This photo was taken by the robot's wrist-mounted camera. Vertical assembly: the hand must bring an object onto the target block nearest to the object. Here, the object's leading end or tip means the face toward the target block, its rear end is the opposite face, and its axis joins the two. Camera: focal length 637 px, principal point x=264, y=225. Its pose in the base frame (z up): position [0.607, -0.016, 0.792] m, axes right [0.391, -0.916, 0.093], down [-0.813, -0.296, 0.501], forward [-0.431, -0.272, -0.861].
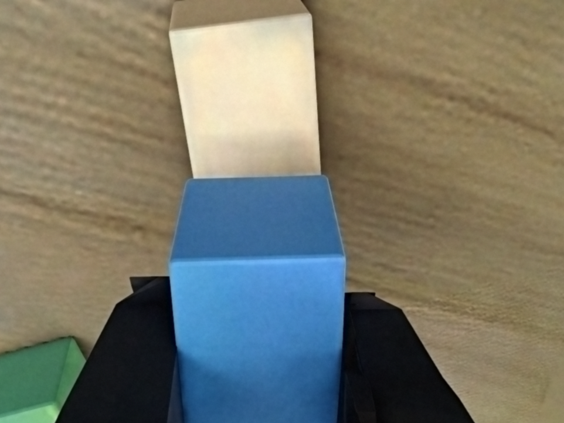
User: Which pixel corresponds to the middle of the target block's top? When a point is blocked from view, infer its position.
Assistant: x=255, y=156

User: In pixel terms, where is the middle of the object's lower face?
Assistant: x=261, y=299

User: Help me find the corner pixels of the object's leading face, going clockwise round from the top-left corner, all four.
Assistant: x=185, y=175, x=335, y=173, x=322, y=399, x=201, y=401

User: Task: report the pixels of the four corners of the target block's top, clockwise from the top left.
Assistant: x=166, y=29, x=313, y=11, x=327, y=258, x=208, y=274

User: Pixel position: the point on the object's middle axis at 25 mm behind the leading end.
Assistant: x=262, y=384

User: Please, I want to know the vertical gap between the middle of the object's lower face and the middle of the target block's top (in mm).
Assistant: 24.7 mm

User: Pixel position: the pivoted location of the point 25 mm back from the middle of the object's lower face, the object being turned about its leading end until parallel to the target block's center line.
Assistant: x=274, y=384

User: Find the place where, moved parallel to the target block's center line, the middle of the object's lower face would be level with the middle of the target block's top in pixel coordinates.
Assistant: x=252, y=238

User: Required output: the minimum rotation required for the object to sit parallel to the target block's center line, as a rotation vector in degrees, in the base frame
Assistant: [4, 2, 0]

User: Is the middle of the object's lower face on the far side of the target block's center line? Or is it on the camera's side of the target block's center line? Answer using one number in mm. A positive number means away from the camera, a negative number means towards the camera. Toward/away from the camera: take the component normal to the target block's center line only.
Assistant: +21.4

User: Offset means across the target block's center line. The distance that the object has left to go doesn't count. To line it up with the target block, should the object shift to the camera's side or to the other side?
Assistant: the camera's side

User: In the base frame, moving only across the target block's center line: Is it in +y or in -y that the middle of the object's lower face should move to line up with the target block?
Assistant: +y

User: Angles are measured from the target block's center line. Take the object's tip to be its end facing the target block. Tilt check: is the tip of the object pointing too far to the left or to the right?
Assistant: right

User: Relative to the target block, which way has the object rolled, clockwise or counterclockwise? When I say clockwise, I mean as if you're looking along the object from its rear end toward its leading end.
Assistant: Clockwise

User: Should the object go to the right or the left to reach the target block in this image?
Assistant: The right

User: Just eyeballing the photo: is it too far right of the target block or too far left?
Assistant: It's too far left.

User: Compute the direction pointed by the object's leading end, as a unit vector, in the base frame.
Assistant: [0.03, -0.08, -1.00]

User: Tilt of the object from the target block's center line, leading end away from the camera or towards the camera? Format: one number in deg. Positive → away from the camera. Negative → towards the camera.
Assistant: +1

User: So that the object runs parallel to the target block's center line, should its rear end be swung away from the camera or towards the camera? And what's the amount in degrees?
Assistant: Away, 1°

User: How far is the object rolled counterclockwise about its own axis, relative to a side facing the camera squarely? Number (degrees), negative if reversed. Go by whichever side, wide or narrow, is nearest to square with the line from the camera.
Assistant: 0
